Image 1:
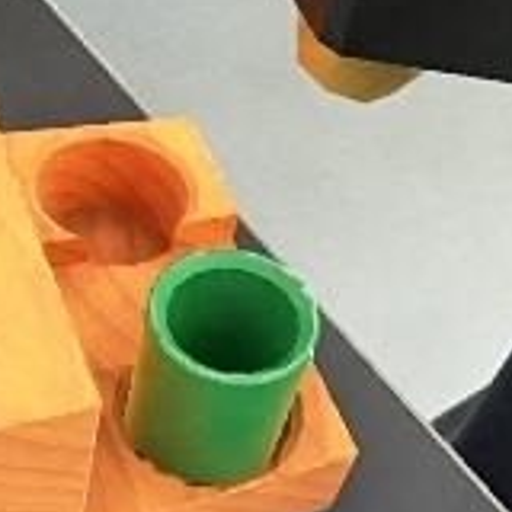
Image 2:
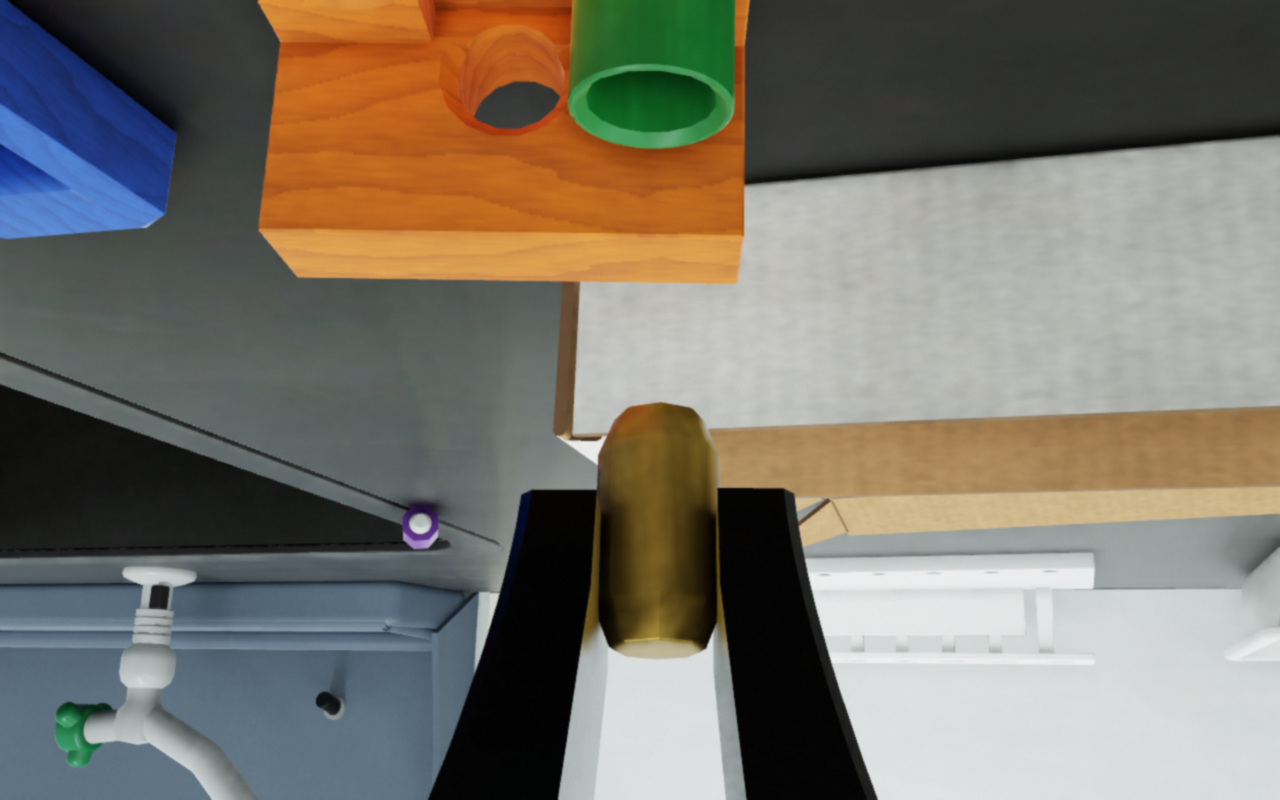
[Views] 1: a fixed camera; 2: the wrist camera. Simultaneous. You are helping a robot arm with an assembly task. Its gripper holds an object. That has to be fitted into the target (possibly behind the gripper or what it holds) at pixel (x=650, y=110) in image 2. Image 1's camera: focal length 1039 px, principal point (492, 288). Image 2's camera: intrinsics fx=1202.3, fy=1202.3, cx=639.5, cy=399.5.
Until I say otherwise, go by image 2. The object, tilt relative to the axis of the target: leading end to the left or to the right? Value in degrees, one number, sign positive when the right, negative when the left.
-1
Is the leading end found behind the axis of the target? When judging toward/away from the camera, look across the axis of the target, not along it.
No
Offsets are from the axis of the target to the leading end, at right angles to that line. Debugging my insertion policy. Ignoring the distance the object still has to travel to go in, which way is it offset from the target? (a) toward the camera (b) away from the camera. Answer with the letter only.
a
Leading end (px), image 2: (659, 418)
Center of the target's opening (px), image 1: (236, 312)
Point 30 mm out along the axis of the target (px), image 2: (643, 377)
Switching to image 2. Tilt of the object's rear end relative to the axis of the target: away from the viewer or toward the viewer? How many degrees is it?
9 degrees toward
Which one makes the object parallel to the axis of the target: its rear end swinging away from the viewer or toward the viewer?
Away
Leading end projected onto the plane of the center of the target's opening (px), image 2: (666, 101)
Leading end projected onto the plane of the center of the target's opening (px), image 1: (260, 321)
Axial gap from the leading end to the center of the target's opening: 35 mm
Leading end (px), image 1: (342, 69)
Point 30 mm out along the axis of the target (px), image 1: (299, 100)
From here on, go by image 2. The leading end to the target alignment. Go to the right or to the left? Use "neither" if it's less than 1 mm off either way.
Left
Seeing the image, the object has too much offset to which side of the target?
The right
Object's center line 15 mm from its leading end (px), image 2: (658, 565)
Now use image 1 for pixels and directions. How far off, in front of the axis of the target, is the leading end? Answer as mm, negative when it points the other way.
0
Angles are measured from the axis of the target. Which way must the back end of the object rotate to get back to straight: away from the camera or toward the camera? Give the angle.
Toward the camera, 4°
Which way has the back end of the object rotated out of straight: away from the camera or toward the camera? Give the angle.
Away from the camera, 4°
